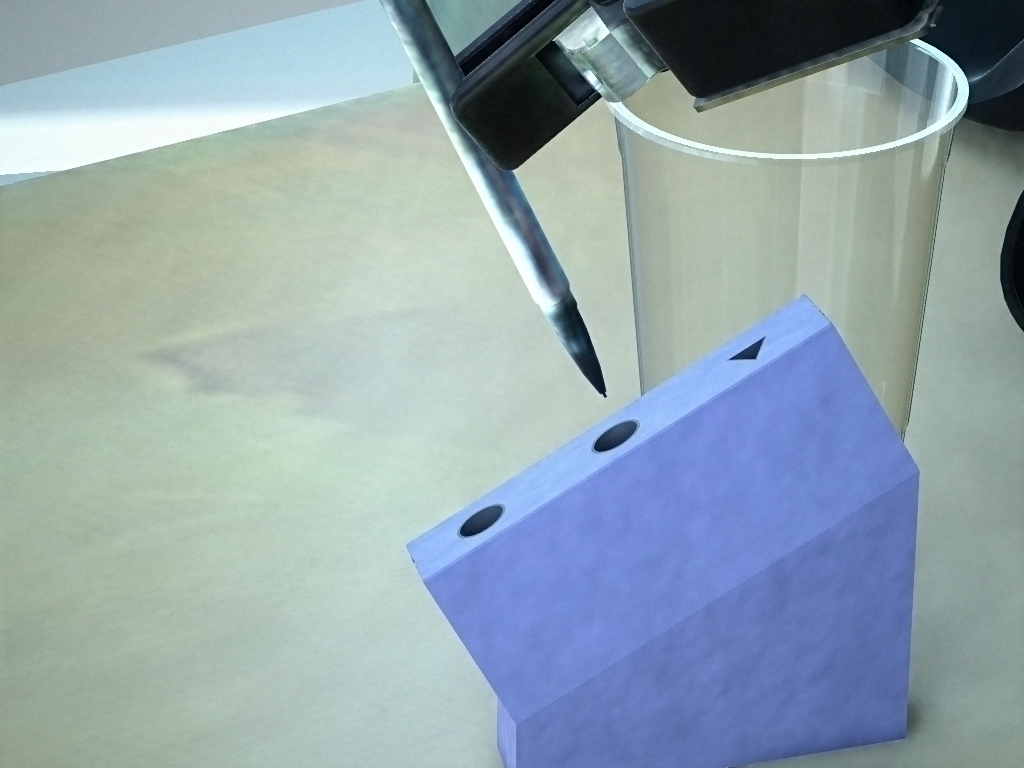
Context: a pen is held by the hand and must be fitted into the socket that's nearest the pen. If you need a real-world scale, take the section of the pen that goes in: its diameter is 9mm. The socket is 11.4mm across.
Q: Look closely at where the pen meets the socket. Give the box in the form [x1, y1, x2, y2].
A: [510, 300, 720, 510]
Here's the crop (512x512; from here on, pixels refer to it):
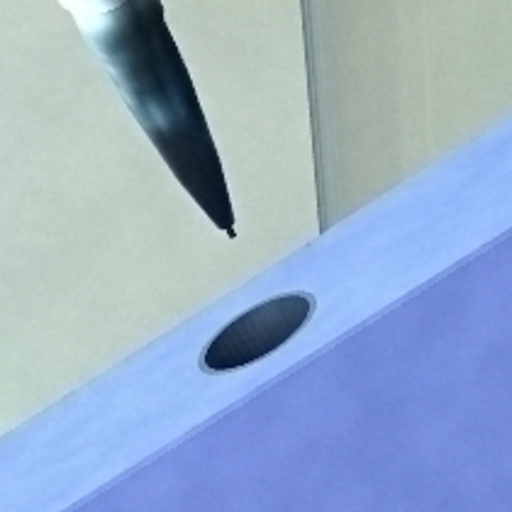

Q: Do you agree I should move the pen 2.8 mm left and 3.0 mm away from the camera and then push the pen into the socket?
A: Not yet. Tilt the pen's back end 4 degrees left and 11 degrees away from the camera, pivoting on its leading end. Then make that move, and slide it straight in.

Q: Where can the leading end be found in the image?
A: [232, 236]

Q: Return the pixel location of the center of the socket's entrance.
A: [257, 332]

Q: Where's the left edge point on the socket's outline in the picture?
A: [204, 365]

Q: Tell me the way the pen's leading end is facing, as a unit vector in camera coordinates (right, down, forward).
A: [0.40, 0.76, 0.52]

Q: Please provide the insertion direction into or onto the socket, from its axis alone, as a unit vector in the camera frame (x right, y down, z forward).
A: [0.50, 0.79, 0.35]

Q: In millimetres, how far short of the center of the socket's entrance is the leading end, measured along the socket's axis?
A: 10.5 mm

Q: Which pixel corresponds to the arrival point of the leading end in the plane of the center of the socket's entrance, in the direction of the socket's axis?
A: [289, 327]

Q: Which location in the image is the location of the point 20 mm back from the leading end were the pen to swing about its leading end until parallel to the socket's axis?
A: [124, 61]
